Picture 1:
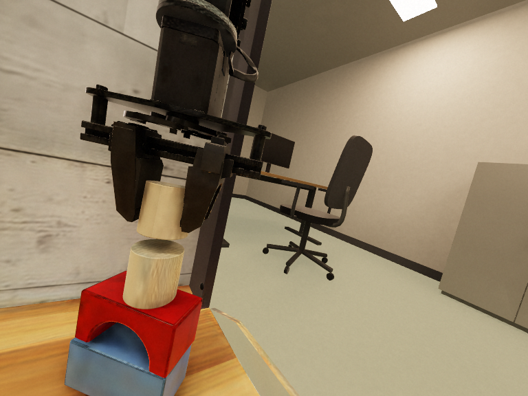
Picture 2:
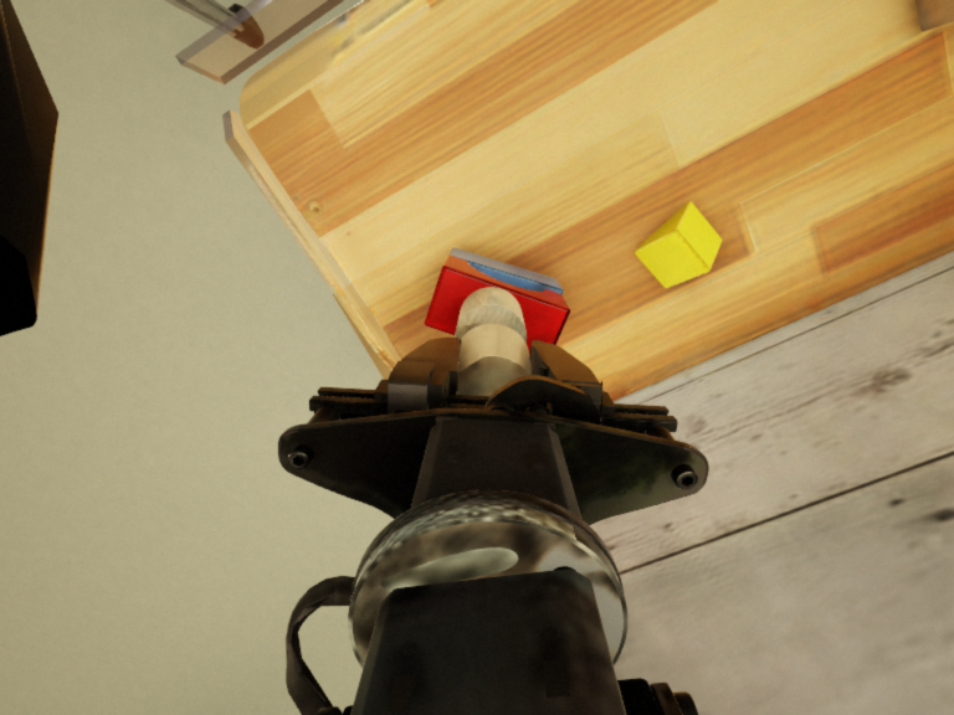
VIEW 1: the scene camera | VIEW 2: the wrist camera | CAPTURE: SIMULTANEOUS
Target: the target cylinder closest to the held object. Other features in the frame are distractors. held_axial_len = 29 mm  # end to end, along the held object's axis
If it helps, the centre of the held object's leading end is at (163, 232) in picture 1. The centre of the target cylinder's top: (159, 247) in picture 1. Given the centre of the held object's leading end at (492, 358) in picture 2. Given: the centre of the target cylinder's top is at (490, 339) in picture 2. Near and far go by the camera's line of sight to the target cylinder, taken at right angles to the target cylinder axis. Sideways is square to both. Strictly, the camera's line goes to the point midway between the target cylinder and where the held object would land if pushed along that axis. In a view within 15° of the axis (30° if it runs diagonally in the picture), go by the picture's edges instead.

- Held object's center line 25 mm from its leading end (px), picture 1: (171, 192)
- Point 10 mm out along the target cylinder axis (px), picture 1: (162, 230)
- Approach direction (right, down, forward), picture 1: [-0.21, 0.97, 0.10]
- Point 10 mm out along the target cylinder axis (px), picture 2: (490, 348)
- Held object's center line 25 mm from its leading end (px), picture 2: (491, 389)
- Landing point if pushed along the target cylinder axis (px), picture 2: (492, 351)
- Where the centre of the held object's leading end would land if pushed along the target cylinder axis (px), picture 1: (161, 244)

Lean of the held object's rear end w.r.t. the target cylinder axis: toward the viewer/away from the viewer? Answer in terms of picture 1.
Away

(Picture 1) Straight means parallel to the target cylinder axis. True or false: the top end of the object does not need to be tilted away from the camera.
True

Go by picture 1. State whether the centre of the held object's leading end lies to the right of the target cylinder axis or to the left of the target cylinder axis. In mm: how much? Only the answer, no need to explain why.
Right, 1 mm

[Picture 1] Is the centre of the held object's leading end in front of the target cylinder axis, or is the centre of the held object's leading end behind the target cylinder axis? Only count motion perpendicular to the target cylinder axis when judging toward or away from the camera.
Behind

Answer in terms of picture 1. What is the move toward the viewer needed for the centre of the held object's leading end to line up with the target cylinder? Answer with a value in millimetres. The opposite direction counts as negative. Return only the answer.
+5
